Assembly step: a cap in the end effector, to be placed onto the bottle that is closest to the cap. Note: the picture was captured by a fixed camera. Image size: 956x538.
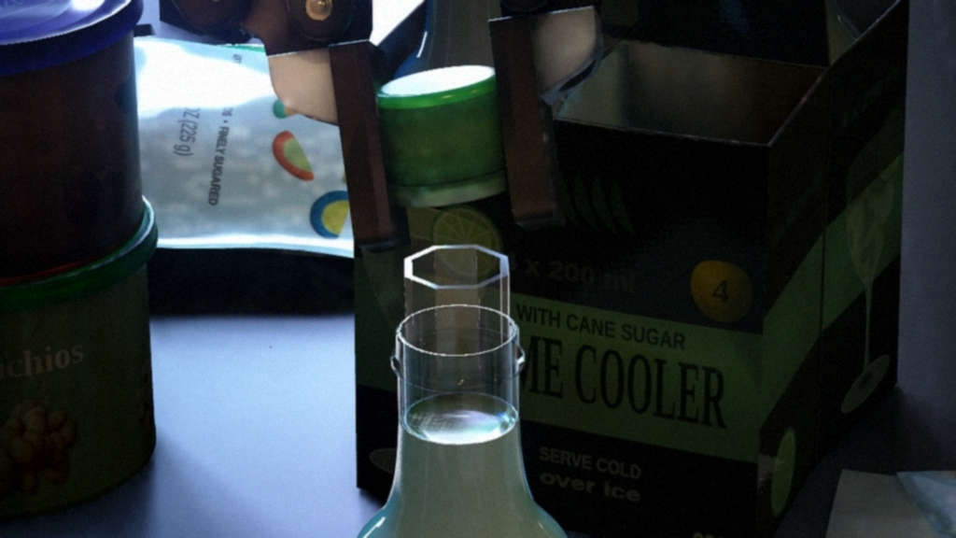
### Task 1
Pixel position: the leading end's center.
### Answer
[455, 188]
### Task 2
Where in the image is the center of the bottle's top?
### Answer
[456, 266]
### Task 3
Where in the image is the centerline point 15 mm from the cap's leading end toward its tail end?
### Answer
[442, 110]
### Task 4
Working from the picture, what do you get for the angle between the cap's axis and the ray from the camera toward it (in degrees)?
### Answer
77.1
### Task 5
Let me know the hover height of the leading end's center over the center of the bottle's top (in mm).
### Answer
15.8
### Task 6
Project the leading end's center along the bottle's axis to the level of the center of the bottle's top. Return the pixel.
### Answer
[457, 266]
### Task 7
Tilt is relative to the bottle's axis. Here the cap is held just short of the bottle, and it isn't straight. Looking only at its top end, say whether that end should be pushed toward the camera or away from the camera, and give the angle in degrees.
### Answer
Toward the camera, 10.4°
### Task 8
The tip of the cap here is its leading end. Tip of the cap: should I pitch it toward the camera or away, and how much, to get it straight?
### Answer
Away, 10.4°
